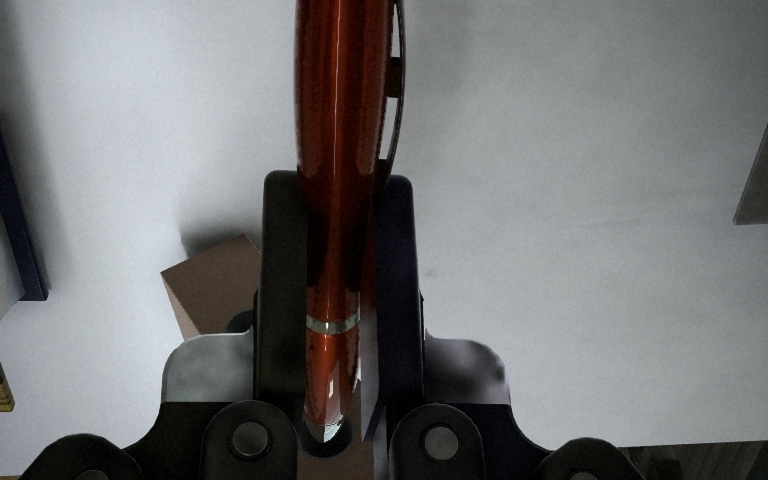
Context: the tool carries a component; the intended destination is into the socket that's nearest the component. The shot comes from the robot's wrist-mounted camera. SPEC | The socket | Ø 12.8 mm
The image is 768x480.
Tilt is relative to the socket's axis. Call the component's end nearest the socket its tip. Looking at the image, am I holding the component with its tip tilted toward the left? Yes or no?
Yes

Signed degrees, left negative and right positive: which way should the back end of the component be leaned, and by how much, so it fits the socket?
-6°

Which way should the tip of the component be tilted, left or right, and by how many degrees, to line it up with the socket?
Right, 6 degrees

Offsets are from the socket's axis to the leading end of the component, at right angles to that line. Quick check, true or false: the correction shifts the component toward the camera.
False

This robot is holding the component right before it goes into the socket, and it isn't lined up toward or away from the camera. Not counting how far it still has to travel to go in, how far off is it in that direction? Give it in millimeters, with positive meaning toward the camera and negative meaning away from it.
+3 mm

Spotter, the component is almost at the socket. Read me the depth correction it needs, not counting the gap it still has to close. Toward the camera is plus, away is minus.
-3 mm

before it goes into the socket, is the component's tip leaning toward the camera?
no

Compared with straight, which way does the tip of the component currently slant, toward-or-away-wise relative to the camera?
Away from the camera
